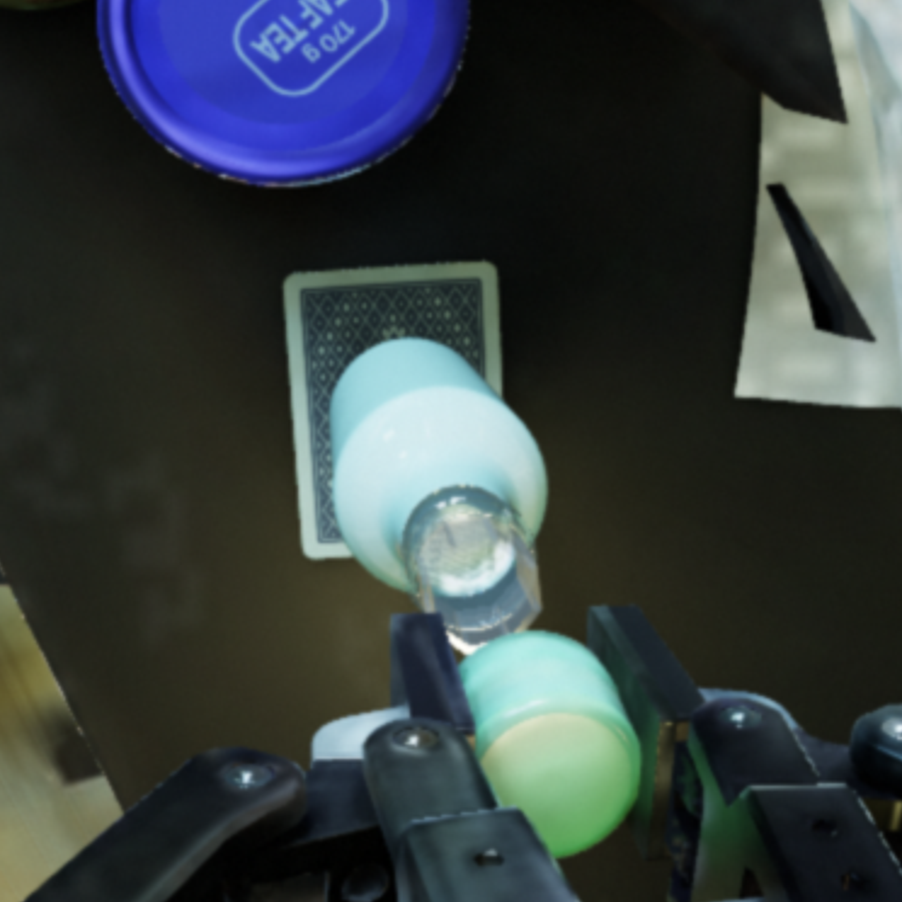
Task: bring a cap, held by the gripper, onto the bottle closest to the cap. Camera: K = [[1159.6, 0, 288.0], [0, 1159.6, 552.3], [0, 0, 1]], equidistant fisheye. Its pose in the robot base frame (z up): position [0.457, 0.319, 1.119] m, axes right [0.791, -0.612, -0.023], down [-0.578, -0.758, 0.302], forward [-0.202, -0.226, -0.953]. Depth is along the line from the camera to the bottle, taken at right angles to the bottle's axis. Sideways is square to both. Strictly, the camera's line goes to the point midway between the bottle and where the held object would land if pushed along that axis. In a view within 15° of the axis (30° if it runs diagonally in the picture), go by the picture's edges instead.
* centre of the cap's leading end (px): (526, 712)
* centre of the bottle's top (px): (482, 597)
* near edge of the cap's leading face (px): (496, 636)
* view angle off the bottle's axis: 21°
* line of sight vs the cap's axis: 29°
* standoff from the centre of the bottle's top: 32.5 mm
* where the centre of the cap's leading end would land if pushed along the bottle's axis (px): (493, 629)

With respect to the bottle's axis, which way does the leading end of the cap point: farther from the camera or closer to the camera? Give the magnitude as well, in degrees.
1° closer

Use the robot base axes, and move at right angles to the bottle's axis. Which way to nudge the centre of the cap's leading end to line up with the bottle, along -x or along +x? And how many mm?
1.8 mm +x

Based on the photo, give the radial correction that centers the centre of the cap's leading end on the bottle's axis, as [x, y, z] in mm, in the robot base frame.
[1.8, 6.0, 0.0]

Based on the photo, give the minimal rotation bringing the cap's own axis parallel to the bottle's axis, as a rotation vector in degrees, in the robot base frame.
[-1, 1, 0]

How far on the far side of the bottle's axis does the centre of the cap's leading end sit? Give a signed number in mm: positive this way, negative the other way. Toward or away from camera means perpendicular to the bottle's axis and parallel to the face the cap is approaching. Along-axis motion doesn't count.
6.2
